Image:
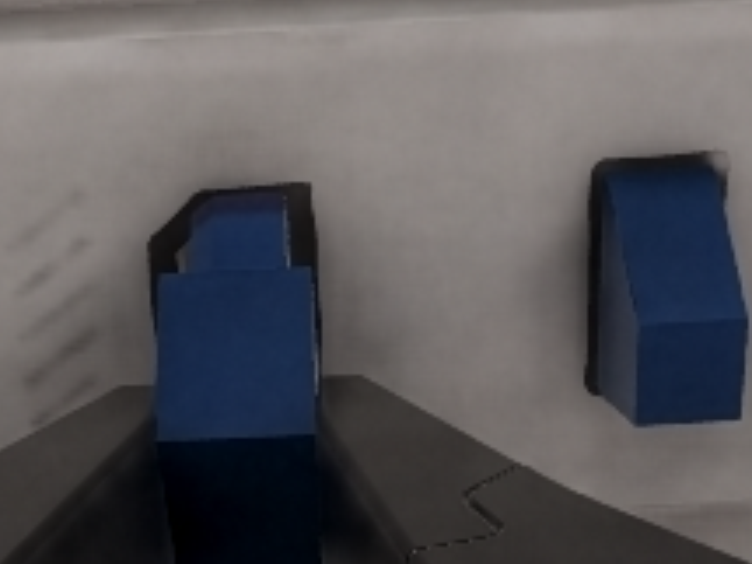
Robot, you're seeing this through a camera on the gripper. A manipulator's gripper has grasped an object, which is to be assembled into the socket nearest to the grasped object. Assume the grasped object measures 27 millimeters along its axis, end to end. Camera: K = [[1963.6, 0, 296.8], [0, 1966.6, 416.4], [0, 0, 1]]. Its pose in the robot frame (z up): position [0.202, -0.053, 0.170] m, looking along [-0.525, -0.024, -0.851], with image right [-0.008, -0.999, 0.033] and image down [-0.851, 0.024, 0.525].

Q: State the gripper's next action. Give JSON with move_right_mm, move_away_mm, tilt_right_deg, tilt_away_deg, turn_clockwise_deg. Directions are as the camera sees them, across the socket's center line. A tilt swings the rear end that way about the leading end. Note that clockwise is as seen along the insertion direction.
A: {"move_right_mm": -0.6, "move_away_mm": 6.7, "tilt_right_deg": 1, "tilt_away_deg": -20, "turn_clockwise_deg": 0}

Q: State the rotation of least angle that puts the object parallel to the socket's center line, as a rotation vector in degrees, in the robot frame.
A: [1, 20, 0]

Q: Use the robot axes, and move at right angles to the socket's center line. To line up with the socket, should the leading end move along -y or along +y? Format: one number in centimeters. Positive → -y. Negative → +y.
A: -0.07
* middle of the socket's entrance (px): (236, 306)
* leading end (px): (243, 263)
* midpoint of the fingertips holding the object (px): (256, 420)
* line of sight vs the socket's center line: 28°
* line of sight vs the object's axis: 47°
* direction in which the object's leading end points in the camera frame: [-0.02, -0.78, 0.62]
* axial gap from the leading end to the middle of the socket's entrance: 0.48 cm
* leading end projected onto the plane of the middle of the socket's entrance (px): (242, 238)
